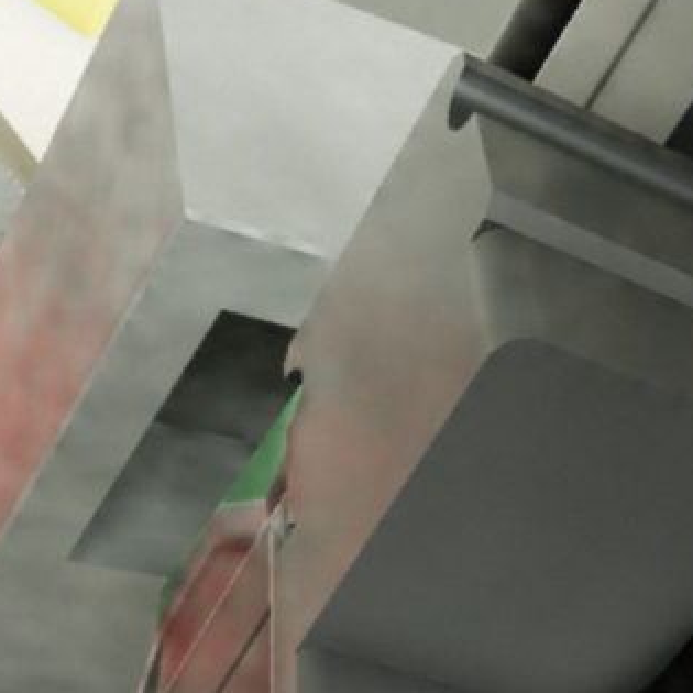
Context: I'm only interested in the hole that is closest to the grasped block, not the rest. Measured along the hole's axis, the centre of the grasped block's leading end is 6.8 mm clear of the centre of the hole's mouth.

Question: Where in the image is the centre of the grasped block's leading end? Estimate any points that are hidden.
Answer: (351, 528)
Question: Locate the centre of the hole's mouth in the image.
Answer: (266, 471)
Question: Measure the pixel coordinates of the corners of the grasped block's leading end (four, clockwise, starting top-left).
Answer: (308, 373), (561, 462), (386, 653), (161, 588)
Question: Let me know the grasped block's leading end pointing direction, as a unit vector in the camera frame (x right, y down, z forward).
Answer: [0.00, -0.79, 0.61]
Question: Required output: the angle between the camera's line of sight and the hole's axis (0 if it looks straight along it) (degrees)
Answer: 52 deg
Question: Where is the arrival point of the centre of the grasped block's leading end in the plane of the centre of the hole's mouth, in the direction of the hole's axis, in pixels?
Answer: (342, 476)
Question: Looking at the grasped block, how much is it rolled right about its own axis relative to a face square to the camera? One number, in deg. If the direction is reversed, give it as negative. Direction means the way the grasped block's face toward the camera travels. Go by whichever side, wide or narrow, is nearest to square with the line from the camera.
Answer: +22
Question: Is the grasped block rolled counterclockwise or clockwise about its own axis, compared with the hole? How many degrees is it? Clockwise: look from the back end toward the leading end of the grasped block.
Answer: Counterclockwise, 3 deg
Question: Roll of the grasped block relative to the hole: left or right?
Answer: Left
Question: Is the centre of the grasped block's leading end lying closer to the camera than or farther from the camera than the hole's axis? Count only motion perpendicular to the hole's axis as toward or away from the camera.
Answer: Farther
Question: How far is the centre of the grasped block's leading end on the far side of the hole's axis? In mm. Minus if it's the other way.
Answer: +2.8
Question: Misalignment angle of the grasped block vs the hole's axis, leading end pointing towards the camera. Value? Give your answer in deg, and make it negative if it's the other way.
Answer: -1
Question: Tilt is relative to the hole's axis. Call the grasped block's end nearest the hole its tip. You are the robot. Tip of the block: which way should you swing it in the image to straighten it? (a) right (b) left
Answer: b
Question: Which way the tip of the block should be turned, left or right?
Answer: It should be turned to the left.
